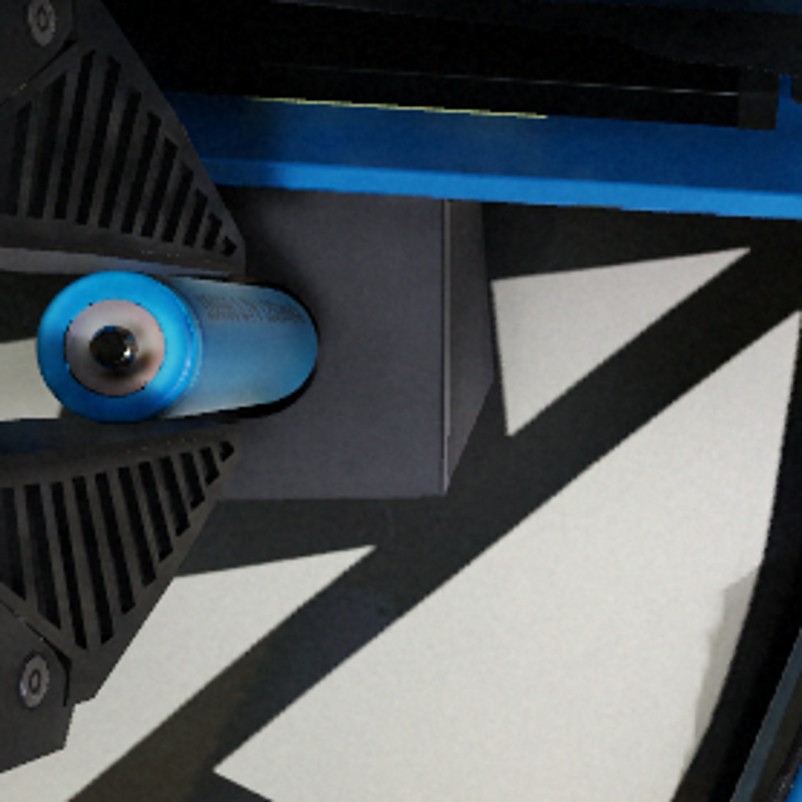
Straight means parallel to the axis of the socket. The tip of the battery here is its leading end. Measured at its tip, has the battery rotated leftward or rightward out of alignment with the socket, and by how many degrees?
Rightward, 6.0°
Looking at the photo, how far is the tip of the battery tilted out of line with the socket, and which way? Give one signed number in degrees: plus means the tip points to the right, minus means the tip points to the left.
6.0°
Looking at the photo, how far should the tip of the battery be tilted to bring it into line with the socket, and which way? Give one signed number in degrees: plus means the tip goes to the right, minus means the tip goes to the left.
-6.0°
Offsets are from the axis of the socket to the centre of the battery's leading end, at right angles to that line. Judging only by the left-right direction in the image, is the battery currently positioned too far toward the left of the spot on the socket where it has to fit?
No
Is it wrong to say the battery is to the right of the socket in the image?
No
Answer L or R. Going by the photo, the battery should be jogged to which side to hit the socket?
L
